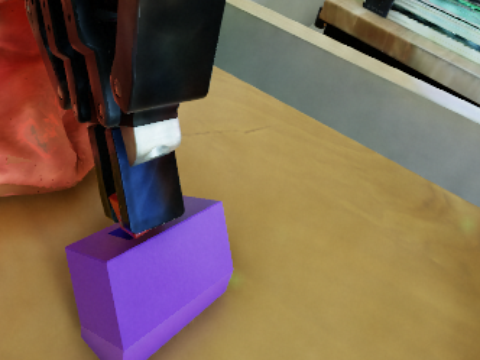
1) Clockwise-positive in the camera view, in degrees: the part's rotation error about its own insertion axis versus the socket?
13°
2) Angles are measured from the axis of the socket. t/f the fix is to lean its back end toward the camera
false
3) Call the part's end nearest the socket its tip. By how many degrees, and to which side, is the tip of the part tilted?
11° to the right
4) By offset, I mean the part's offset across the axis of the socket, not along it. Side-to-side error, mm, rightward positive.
4 mm
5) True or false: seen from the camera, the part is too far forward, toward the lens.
True
